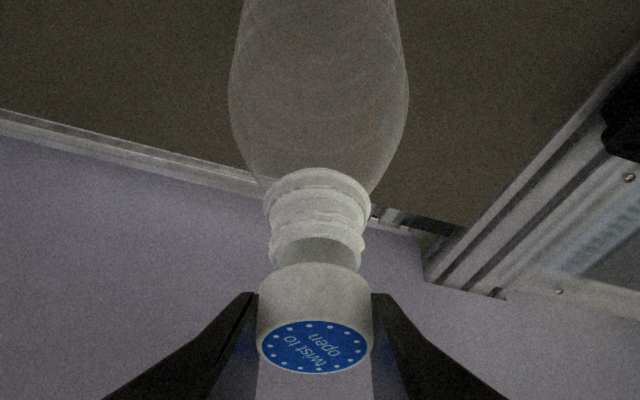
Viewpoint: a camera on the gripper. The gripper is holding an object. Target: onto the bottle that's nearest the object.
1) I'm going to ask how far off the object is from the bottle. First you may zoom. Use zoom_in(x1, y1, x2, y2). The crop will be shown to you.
zoom_in(210, 180, 420, 390)
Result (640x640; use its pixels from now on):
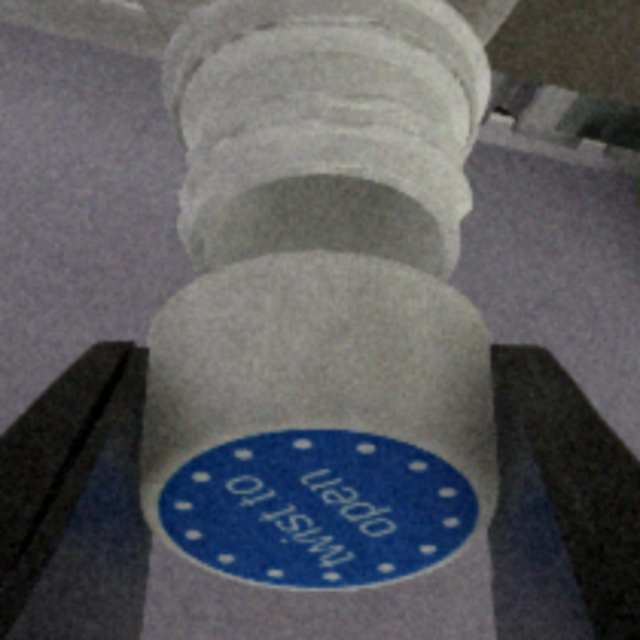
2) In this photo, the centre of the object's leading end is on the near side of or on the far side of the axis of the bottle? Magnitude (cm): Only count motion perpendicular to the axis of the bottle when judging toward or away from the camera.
0.2 cm to the far side
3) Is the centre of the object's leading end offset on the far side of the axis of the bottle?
yes
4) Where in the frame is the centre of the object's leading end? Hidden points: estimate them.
[319, 354]
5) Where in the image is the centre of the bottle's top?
[324, 251]
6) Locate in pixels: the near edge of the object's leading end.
[321, 249]
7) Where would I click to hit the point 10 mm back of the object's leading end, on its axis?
[318, 454]
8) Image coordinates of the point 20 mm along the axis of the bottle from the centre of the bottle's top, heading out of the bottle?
[320, 448]
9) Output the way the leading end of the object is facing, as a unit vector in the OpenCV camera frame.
[0.00, -0.73, 0.69]
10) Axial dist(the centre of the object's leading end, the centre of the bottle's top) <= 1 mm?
no
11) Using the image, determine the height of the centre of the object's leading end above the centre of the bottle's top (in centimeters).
1.0
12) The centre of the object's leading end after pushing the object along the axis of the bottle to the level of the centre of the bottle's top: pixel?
[321, 264]
